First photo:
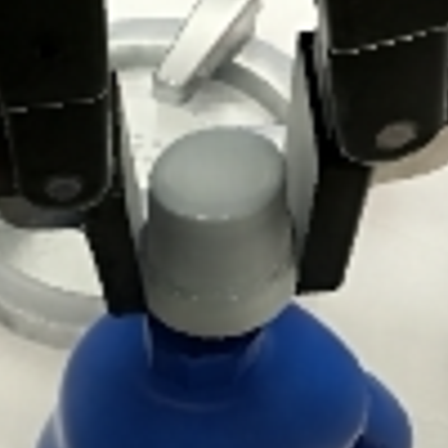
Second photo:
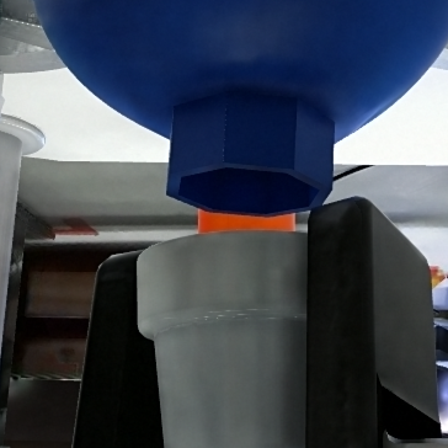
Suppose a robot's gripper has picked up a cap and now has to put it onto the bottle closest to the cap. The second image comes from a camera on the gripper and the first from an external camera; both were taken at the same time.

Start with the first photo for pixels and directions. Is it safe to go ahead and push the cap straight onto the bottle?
No. Swing the cap's rear end 4° to the right and 3° toward the viewer, pivoting on its leading end. Move the cap 1.6 mm to the left and 3.4 mm toward the viewer. Then push it straight on.
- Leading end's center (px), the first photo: (217, 276)
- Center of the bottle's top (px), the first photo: (203, 316)
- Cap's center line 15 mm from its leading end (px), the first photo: (217, 212)
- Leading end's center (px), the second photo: (243, 255)
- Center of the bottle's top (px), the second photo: (247, 192)
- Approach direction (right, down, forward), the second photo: [0.04, -0.97, 0.23]
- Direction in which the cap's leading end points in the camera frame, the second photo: [-0.04, -0.98, 0.20]
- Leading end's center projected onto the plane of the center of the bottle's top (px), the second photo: (246, 203)
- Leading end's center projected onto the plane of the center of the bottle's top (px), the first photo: (214, 300)

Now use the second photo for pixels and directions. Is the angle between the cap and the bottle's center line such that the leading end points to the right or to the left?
Left
